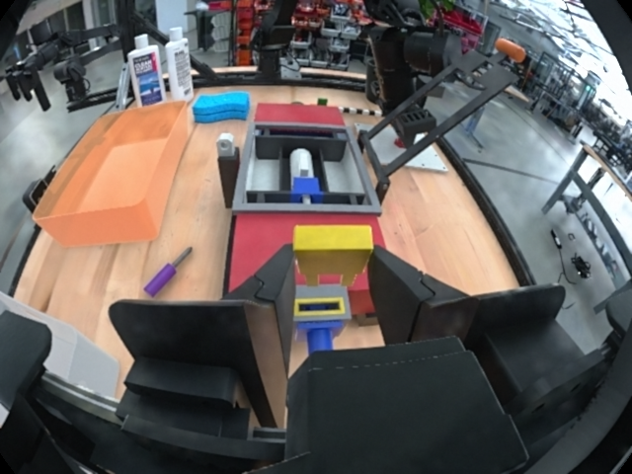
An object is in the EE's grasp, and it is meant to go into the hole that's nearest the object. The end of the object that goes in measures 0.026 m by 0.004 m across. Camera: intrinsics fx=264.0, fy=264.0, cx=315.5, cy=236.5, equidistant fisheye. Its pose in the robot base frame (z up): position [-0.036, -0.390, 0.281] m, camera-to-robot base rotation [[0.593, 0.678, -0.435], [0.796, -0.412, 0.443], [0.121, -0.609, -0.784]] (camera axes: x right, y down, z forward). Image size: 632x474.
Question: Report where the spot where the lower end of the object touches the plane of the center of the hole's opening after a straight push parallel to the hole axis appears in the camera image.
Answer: [322, 304]
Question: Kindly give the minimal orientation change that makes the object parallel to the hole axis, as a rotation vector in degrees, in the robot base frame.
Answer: [-13, -3, 0]
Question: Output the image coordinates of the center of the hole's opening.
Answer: [319, 306]
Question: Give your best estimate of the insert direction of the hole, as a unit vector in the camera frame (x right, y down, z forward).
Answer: [-0.12, 0.61, 0.78]
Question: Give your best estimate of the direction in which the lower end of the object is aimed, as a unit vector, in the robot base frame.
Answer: [-0.05, 0.22, -0.97]
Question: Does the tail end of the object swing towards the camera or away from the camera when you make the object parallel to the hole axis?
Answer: away
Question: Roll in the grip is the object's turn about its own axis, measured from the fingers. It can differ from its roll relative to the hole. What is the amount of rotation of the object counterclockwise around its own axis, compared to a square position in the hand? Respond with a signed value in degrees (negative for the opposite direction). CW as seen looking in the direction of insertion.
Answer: -2
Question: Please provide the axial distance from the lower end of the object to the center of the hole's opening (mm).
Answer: 28.0
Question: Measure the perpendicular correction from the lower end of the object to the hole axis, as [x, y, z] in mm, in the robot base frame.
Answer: [0.2, -2.9, 0.0]
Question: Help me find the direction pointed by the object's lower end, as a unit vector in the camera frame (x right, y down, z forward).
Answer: [0.02, 0.47, 0.88]
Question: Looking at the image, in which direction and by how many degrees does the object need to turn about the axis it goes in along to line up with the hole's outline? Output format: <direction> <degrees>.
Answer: counterclockwise 5
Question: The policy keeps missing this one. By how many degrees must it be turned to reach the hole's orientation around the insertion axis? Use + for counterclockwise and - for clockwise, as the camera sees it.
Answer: 5°
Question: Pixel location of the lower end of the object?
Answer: [329, 285]
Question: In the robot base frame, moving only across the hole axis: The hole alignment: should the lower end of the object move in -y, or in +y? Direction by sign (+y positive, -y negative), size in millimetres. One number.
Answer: -2.9
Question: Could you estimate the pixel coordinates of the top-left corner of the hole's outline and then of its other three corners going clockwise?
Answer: [298, 302], [339, 301], [340, 309], [298, 311]
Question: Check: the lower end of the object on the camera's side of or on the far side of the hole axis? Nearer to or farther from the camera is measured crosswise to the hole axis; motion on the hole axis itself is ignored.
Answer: far side
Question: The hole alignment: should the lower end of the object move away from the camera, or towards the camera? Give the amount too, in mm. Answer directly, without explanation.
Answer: 2.5 mm towards
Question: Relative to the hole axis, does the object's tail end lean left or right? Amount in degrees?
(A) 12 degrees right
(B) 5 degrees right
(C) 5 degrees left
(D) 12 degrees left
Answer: C
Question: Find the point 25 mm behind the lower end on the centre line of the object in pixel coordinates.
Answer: [330, 270]
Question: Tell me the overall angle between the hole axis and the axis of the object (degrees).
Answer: 13
